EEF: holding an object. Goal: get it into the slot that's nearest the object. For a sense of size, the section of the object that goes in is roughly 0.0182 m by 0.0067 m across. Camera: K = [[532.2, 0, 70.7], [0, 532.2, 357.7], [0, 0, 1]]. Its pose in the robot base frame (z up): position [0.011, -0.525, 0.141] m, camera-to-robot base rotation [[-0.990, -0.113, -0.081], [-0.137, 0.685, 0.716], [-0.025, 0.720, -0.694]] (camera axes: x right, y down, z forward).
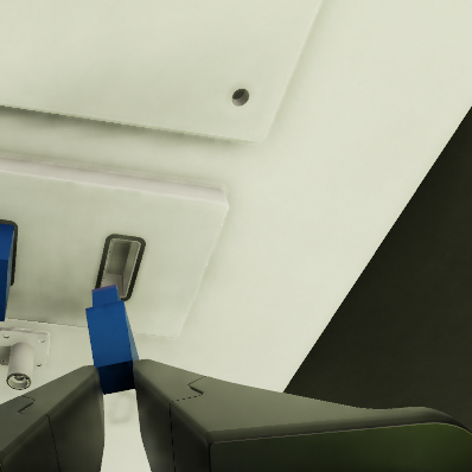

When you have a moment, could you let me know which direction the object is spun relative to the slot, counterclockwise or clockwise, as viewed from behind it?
Counterclockwise

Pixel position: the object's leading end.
(111, 313)

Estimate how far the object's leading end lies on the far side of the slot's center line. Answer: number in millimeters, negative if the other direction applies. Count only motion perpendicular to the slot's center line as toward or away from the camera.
4.0

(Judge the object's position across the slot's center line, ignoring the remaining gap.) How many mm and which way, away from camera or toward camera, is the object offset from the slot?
4.0 mm away from the camera.

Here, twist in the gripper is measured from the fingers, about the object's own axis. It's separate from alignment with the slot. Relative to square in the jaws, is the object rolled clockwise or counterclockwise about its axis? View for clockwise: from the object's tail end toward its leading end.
counterclockwise

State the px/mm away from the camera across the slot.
2.8

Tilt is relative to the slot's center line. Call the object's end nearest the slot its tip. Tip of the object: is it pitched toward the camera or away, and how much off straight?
Away, 3.9°

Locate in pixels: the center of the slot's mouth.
(118, 269)

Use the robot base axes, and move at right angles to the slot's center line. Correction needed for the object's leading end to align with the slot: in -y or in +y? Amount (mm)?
-y, 4.5 mm

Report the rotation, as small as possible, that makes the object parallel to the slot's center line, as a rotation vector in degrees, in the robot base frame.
[-4, 1, 0]

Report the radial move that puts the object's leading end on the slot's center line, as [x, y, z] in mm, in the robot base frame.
[-1.7, -4.5, 0.0]

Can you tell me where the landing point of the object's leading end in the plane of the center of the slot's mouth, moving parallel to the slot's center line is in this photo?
(110, 281)

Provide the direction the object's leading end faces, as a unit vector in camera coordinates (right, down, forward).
[0.00, -0.67, 0.74]

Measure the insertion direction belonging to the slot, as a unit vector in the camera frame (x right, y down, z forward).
[0.03, -0.72, 0.69]

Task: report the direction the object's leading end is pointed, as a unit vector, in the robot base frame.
[0.01, 0.07, -1.00]

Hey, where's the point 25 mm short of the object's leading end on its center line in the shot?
(117, 375)

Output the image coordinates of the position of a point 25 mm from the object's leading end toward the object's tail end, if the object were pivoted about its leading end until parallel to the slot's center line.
(114, 380)

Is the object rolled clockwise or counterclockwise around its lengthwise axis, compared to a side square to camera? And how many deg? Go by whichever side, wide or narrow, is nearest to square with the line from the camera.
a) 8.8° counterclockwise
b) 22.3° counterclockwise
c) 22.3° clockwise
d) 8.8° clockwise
a

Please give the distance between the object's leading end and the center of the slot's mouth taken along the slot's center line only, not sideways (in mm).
14.3 mm

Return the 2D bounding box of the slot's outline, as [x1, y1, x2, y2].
[100, 239, 139, 297]

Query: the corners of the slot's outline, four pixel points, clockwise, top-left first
(112, 239), (139, 243), (124, 297), (100, 294)
